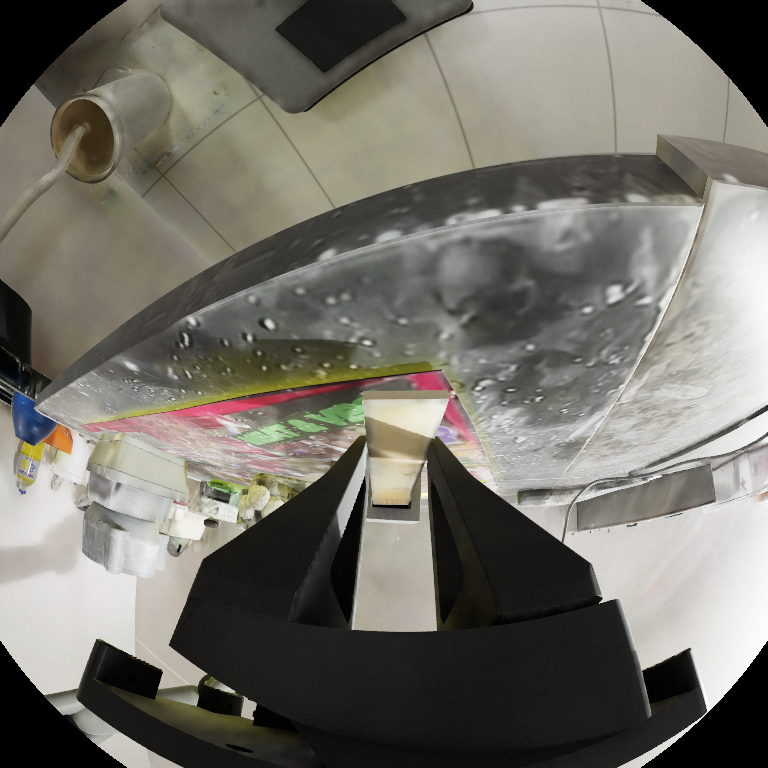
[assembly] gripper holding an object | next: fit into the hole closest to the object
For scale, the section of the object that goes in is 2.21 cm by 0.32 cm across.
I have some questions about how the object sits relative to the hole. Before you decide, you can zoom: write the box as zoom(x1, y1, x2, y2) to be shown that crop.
zoom(340, 440, 440, 540)
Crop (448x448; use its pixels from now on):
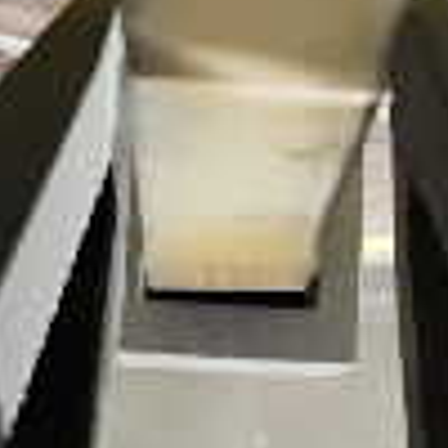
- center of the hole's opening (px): x=229, y=282
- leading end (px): x=226, y=280
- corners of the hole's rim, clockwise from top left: x=140, y=253, x=319, y=263, x=317, y=309, x=137, y=299
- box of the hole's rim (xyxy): [137, 253, 319, 309]
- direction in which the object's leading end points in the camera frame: [0.00, 0.55, 0.84]
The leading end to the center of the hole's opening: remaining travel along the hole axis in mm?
Unclear from nearly end-on: roughly 0 to 7 mm. A side view would help.
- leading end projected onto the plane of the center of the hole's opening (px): x=226, y=282
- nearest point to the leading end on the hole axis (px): x=229, y=280
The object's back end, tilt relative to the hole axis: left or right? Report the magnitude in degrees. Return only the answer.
0.1° right
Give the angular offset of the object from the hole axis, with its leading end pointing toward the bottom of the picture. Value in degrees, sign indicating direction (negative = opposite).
6.3
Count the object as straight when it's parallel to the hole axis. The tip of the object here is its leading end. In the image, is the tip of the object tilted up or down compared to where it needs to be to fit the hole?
down
